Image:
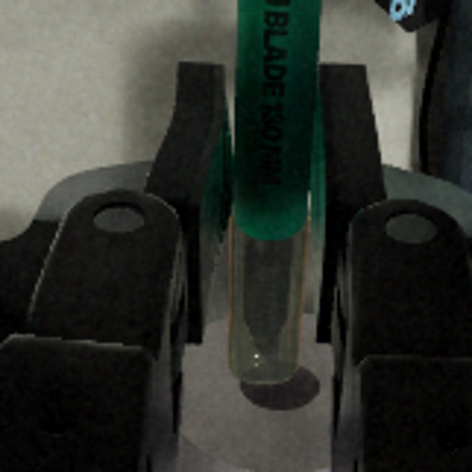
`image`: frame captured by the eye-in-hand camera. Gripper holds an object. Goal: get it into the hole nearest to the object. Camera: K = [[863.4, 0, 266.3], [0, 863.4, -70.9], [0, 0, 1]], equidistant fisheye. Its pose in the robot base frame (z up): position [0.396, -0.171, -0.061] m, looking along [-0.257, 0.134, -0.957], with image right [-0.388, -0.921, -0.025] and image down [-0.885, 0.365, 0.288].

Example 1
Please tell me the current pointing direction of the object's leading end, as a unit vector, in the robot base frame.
[-0.90, 0.42, -0.14]
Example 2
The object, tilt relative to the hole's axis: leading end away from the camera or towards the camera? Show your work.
If it were straight, the object would be seen about 44° from end-on
It's seen about 36° from end-on
Its rear end leans 44 - 36 = 8° towards the camera, so its leading end points away from the camera
Answer: Away
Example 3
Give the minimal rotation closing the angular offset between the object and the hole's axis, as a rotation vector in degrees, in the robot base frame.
[3, 7, 0]
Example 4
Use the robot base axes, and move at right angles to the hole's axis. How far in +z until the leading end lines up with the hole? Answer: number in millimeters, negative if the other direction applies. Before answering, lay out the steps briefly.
Move right ≈ 3.5 mm, along [-0.43, -0.90, 0.03]
Move away from the camera ≈ 1.6 mm, along [-0.01, -0.03, -1.00]
z: 3.5 × 0.03 + 1.6 × -1.0 = -1.5 mm
Answer: -1.5
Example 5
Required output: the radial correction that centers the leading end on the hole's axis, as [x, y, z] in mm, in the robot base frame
[-1.5, -3.2, -1.5]
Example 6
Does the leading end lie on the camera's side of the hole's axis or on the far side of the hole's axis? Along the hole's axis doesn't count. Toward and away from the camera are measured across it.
Camera's side
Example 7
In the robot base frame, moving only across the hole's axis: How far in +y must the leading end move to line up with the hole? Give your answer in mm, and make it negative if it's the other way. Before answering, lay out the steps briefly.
Move right ≈ 3.5 mm, along [-0.43, -0.90, 0.03]
Move away from the camera ≈ 1.6 mm, along [-0.01, -0.03, -1.00]
y: 3.5 × -0.9 + 1.6 × -0.03 = -3.2 mm
Answer: -3.2
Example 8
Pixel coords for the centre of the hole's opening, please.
(279, 385)
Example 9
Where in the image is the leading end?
(262, 377)
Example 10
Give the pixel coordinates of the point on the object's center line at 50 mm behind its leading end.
(271, 191)
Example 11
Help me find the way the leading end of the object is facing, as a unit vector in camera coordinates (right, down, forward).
[-0.03, 0.91, 0.42]
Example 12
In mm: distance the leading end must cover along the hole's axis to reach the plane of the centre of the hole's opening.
3.8 mm
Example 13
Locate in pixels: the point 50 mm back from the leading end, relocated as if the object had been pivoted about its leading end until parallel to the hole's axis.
(274, 165)
